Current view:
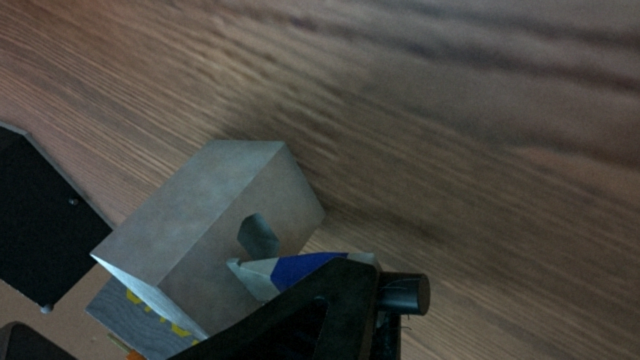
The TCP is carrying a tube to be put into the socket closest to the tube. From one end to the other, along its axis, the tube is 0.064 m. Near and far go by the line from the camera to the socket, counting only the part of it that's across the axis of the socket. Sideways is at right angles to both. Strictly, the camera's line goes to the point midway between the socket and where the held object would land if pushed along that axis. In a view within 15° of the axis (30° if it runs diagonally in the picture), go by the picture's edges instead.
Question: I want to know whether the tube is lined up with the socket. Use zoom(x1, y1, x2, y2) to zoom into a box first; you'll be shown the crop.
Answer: zoom(130, 10, 480, 360)
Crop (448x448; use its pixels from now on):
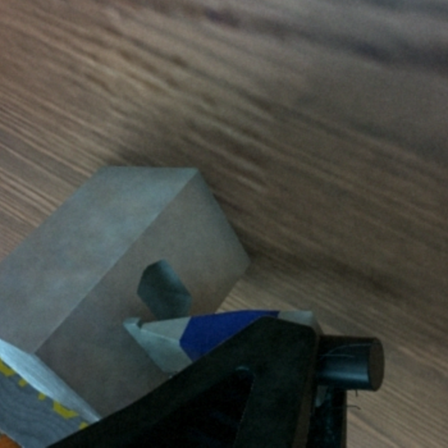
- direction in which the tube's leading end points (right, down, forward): [-0.85, 0.07, 0.53]
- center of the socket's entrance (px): [166, 295]
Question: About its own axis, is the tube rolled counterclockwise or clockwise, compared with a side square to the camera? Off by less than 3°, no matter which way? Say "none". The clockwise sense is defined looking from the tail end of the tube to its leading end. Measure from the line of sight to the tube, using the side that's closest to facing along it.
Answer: clockwise
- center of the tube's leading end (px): [145, 345]
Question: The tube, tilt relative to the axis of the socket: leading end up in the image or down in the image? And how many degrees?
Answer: 11° down
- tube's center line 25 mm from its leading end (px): [221, 351]
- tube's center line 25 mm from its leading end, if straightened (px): [210, 370]
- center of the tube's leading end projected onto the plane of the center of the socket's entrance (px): [140, 343]
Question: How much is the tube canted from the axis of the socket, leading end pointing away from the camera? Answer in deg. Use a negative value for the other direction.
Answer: -5
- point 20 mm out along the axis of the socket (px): [216, 309]
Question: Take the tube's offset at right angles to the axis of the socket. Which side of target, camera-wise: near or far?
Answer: Near.
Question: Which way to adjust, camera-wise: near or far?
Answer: Far.
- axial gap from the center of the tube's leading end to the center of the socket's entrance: 2.3 mm
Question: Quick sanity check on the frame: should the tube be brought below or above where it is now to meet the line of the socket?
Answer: Above
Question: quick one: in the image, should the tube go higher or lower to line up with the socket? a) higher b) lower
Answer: a
